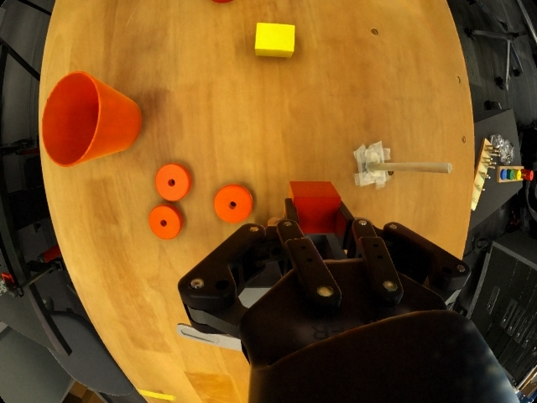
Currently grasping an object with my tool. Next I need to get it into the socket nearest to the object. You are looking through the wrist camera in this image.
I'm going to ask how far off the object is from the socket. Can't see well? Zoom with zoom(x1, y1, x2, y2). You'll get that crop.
zoom(250, 180, 390, 320)
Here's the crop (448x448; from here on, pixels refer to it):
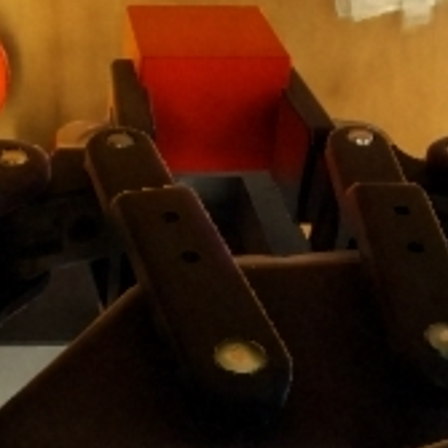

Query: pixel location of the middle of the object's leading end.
(196, 136)

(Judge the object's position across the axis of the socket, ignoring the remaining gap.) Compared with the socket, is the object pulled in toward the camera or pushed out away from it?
Pushed out

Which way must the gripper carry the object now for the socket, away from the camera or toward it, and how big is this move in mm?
Toward the camera, 10.3 mm.

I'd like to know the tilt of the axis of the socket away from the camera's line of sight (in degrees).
54

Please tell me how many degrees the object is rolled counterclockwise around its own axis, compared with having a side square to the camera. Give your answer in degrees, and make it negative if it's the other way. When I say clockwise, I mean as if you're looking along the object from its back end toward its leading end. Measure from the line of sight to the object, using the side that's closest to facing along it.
12

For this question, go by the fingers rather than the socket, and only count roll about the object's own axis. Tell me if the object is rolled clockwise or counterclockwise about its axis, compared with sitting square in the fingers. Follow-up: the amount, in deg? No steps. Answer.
0 deg

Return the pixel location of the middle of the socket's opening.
(187, 218)

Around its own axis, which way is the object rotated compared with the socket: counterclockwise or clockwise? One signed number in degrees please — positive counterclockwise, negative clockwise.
-2

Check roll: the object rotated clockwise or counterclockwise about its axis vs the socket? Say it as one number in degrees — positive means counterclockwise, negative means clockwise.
-2

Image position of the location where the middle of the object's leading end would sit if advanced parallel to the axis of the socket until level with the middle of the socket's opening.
(190, 195)

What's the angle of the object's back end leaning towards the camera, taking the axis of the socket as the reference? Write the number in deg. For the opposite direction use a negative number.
0

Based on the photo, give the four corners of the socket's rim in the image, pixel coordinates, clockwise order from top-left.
(107, 180), (240, 175), (277, 260), (121, 270)

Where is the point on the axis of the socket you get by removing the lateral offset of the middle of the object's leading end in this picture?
(193, 158)

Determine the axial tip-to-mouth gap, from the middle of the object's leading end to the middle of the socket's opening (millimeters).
17.2
